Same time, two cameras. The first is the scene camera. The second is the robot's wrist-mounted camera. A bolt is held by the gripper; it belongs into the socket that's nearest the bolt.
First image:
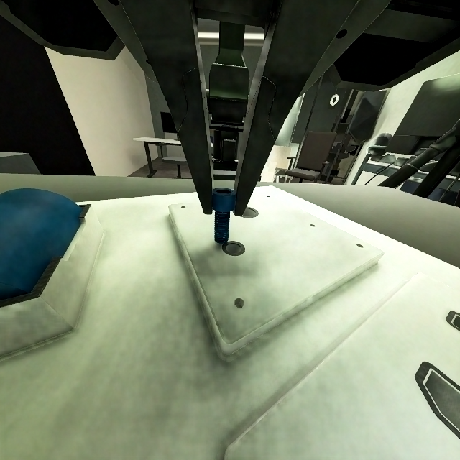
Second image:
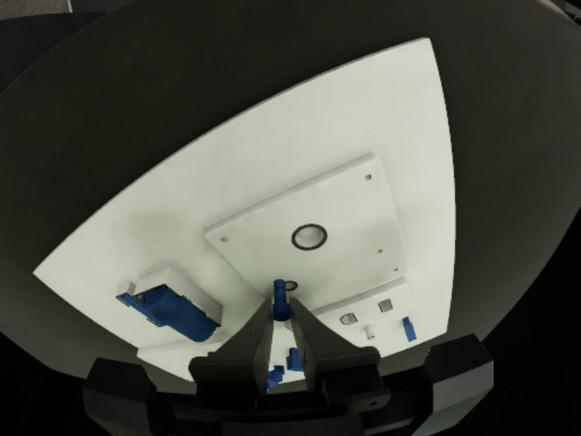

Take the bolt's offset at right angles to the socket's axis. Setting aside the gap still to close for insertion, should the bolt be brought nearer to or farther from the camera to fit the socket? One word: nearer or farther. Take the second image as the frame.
farther
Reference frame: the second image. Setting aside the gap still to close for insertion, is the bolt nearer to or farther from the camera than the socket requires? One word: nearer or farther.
nearer
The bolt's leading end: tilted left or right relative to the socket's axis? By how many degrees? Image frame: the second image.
0.0 degrees
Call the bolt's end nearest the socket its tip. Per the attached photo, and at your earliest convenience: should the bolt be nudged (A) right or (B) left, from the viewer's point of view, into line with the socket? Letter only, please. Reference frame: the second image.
A
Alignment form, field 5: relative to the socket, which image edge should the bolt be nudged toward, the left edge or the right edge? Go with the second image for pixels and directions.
Right edge
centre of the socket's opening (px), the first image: x=233, y=247
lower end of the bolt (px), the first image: x=221, y=239
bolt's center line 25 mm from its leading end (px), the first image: x=223, y=199
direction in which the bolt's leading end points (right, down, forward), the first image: [-0.08, 0.85, 0.53]
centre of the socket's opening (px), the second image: x=289, y=286
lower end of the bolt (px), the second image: x=279, y=282
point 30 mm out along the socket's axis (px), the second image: x=292, y=321
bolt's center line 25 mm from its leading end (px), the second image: x=281, y=312
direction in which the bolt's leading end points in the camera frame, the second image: [-0.08, -0.61, 0.79]
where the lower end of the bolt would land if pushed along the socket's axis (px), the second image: x=279, y=281
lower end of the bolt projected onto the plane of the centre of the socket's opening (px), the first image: x=221, y=240
